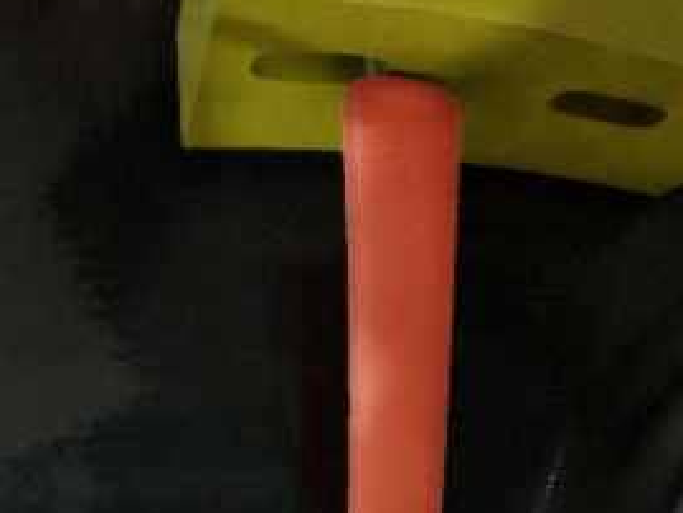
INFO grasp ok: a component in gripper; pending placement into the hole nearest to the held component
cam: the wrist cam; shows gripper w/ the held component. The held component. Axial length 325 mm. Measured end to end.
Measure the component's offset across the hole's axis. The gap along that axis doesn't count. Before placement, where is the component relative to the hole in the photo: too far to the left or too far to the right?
It's too far to the right.
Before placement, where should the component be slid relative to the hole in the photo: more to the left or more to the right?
It should be slid more to the left.
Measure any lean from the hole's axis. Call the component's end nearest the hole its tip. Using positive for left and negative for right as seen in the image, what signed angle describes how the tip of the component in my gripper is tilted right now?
-4°
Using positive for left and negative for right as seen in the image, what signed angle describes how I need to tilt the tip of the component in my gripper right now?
4°
